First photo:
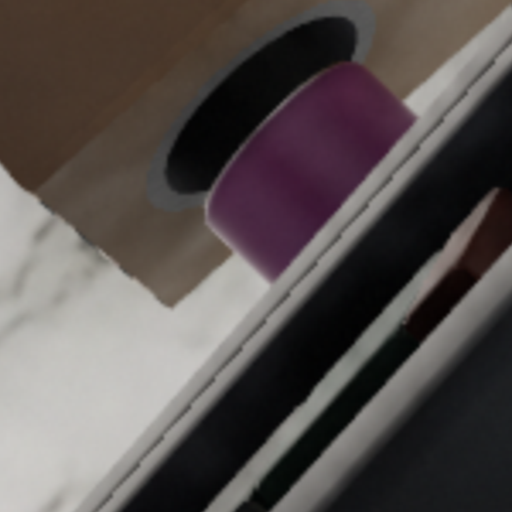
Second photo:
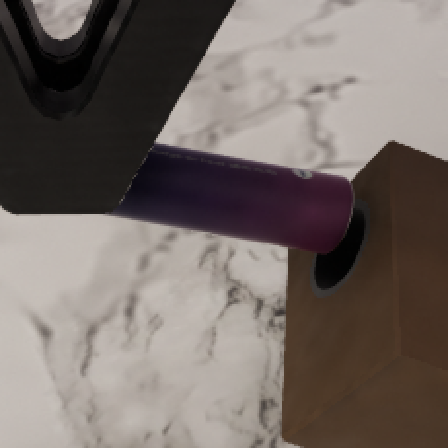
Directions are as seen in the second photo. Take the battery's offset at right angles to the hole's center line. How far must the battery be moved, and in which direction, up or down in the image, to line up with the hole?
3.9 mm down

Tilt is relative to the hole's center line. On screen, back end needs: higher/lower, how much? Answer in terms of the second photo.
Higher, 9.2°

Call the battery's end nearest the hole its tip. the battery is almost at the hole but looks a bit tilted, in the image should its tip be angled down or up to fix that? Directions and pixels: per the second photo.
its tip should be angled down.

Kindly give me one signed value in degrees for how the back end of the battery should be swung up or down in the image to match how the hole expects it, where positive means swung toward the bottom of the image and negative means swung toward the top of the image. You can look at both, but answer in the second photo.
-9.2°

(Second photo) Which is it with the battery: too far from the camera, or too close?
Too close to the camera, 2.9 mm.

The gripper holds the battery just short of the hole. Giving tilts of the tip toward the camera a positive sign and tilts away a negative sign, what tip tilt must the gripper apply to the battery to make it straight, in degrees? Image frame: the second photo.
-2.5°

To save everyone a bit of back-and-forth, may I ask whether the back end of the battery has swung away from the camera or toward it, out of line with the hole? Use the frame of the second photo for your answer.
Away
